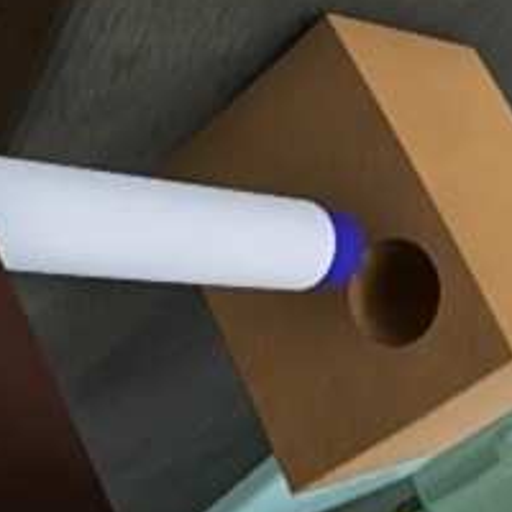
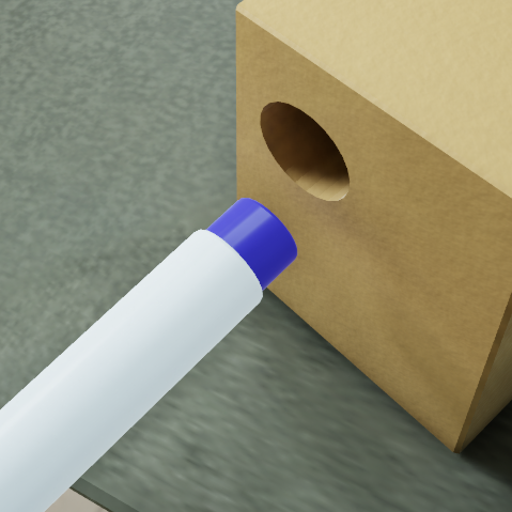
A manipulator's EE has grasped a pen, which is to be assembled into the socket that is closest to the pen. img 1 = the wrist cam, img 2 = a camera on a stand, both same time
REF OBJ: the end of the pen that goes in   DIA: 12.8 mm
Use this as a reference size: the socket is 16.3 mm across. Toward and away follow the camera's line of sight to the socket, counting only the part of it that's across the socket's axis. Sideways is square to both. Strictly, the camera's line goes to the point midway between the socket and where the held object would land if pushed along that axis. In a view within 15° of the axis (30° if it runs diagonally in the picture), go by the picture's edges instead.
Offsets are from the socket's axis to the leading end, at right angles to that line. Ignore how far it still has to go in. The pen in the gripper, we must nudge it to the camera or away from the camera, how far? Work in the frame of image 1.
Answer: To the camera, 5.4 mm.
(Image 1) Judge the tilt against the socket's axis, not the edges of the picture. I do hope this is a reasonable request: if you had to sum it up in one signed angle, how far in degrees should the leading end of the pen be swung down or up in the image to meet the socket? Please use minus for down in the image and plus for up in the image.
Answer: +5°
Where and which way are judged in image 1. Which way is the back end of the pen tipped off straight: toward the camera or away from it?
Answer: The back end is tipped away from the camera.
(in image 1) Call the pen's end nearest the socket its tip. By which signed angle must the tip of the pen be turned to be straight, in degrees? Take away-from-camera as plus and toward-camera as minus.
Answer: +4°
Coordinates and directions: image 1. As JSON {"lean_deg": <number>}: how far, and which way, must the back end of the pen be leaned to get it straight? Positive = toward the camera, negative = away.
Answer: {"lean_deg": 4}
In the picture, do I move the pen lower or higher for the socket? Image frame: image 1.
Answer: Move it lower in the picture.
